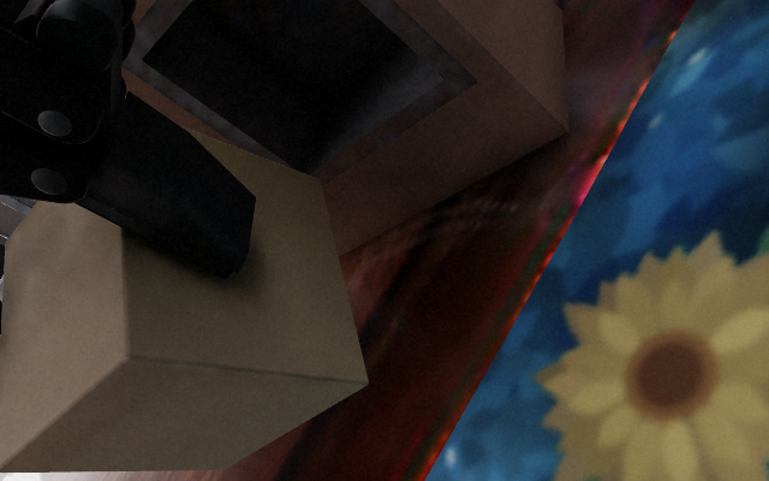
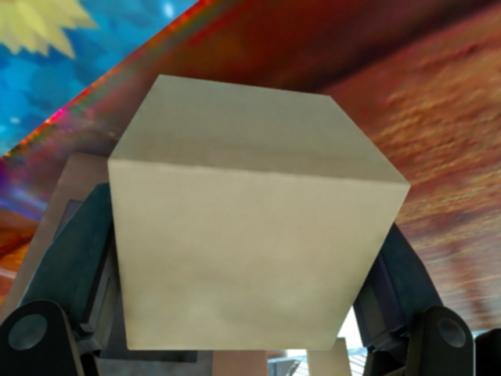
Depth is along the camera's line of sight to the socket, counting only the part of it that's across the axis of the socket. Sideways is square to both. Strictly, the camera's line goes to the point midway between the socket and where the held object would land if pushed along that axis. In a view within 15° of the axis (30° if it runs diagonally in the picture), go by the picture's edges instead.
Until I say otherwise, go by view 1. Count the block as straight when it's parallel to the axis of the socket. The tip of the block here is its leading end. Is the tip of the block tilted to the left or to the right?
The tip is tilted to the left.
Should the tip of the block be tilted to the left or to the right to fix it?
The tip should be tilted to the right.
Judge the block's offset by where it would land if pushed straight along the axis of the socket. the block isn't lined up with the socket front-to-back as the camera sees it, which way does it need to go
forward, toward the camera
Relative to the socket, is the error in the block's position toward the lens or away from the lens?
Away from the lens
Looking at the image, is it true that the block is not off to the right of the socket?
Yes
